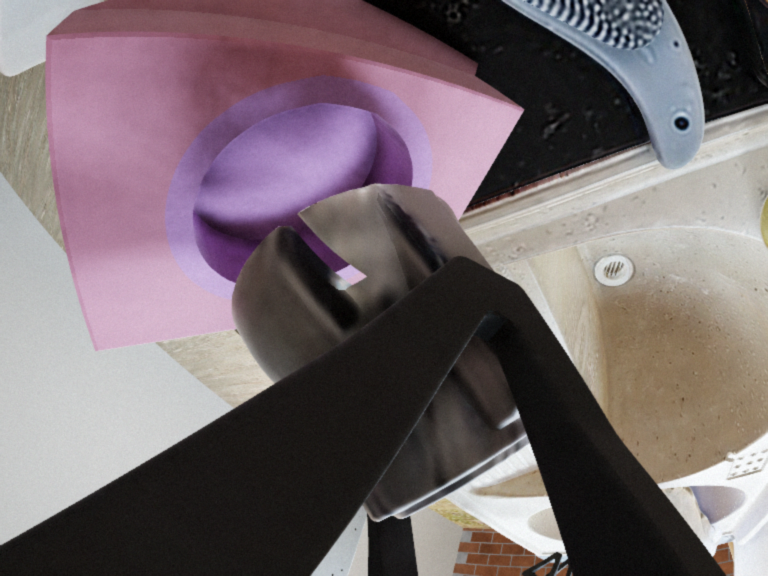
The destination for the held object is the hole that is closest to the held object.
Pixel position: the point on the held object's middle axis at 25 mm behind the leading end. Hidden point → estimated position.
(398, 358)
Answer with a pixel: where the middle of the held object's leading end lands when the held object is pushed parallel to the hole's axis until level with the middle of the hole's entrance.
(317, 218)
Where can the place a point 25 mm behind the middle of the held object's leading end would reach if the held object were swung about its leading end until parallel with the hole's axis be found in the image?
(399, 358)
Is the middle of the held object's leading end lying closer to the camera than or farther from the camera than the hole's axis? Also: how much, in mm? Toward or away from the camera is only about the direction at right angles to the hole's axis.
4.4 mm farther
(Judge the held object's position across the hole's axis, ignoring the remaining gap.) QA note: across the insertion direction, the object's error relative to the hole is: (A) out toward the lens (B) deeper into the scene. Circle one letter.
B
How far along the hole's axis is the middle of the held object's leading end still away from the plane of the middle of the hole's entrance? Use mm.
26.1 mm
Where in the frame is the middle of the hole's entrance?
(311, 209)
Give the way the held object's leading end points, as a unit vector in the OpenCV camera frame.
[-0.46, -0.73, 0.51]
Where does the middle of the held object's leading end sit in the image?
(353, 280)
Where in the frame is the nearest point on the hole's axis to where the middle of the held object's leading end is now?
(348, 272)
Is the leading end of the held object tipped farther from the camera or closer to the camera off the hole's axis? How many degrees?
1° farther
